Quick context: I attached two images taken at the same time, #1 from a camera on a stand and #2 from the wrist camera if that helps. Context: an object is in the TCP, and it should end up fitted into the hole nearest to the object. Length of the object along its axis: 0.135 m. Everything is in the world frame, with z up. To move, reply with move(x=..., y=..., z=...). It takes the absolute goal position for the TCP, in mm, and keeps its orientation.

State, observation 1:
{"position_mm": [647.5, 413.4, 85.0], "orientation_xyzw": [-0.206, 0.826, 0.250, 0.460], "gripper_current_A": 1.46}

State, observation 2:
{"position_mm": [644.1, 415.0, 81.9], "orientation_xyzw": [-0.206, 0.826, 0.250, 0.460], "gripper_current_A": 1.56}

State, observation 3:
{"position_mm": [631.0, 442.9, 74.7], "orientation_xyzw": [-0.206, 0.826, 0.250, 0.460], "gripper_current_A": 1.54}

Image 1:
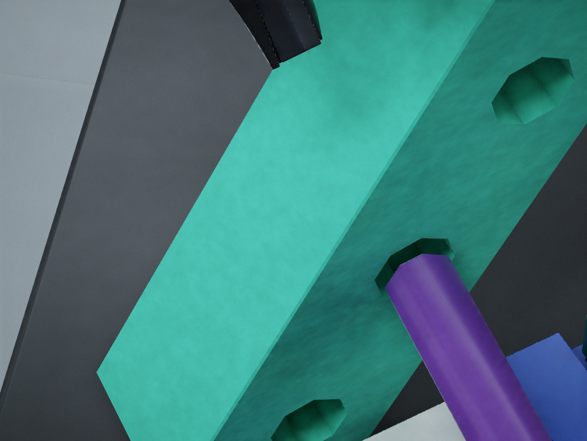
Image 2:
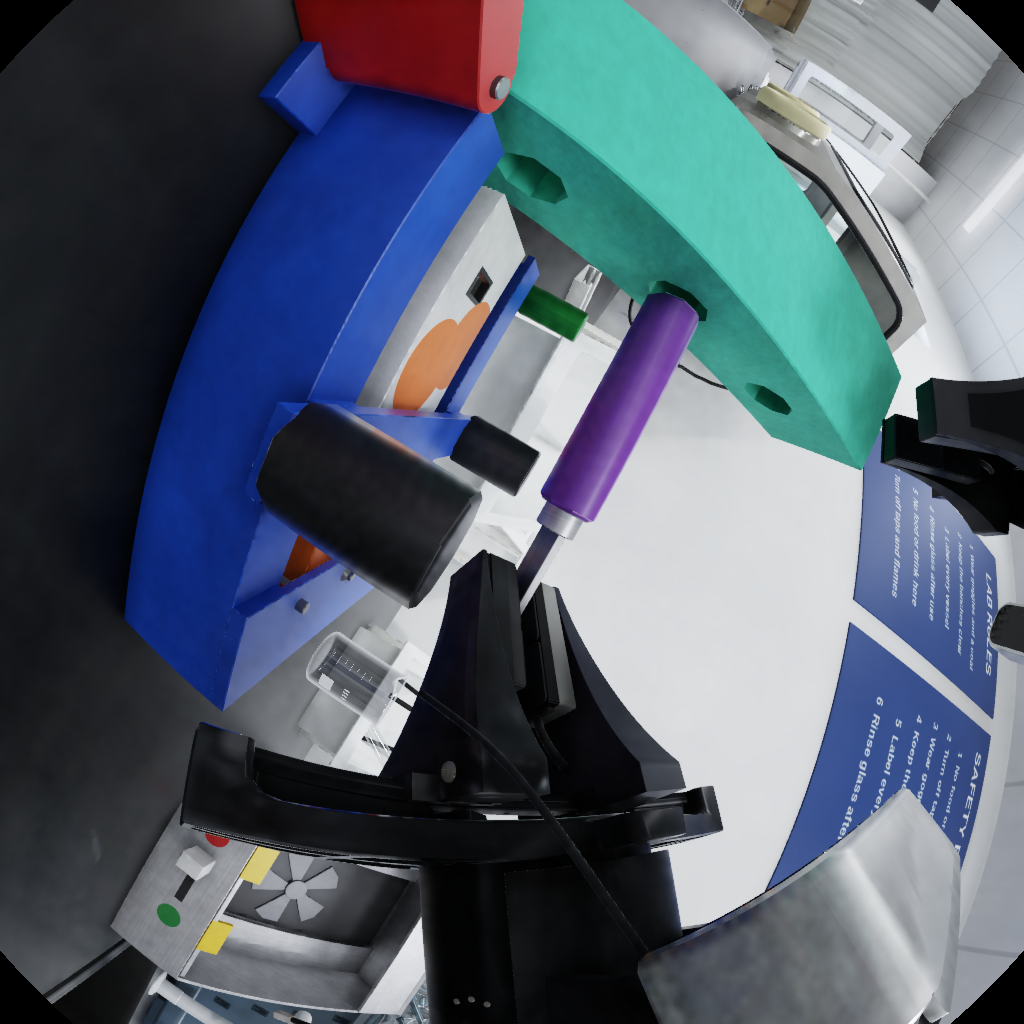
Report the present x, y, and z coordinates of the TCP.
[631.0, 442.9, 74.7]
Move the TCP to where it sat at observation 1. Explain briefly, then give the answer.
Now at [631.0, 442.9, 74.7]
Move by [16.5, -29.5, 10.3]
x: 631.0 + 16.5 = 647.5
y: 442.9 - 29.5 = 413.4
z: 74.7 + 10.3 = 85.0
Answer: move(x=647.5, y=413.4, z=85.0)
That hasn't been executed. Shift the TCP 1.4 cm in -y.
move(x=631.0, y=428.9, z=74.7)
